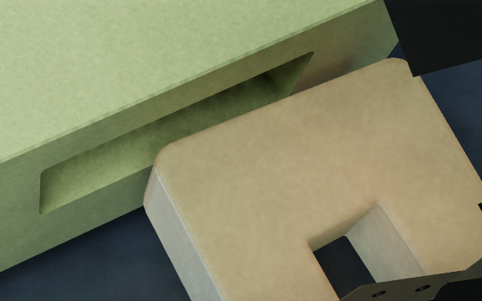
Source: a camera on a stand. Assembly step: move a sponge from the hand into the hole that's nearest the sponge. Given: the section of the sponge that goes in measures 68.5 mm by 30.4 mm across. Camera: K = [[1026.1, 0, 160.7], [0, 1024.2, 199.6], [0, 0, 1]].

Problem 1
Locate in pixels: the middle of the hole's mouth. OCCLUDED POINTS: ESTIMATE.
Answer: (174, 134)
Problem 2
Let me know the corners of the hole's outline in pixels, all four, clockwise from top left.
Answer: (40, 171), (316, 49), (284, 105), (39, 216)
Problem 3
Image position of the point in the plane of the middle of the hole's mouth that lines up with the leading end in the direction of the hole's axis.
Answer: (256, 102)
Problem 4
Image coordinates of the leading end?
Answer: (267, 121)
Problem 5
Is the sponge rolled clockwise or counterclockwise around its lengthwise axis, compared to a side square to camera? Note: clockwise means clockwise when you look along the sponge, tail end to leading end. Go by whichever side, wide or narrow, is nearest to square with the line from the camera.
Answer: clockwise
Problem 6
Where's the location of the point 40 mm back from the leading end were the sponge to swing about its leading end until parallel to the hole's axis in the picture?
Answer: (351, 265)
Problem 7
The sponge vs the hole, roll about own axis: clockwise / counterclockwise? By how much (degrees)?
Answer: counterclockwise, 1 deg
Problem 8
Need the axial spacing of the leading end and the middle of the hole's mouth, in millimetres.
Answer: 5.7 mm
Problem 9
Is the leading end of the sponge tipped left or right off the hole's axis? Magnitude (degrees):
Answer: right, 3 deg
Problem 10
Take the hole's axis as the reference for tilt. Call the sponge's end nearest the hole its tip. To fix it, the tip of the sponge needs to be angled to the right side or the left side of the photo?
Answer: It needs to be angled to the left side.
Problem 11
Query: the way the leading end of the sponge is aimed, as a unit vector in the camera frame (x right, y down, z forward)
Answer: [-0.41, -0.88, 0.23]
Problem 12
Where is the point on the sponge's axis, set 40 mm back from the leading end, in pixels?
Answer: (342, 269)
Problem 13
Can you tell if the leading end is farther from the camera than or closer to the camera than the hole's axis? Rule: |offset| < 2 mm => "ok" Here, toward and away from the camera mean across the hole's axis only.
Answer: farther
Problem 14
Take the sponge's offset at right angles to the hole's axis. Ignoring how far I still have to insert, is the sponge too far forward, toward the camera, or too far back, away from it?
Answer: It's too far back.
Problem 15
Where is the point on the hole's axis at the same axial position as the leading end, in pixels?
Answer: (185, 155)
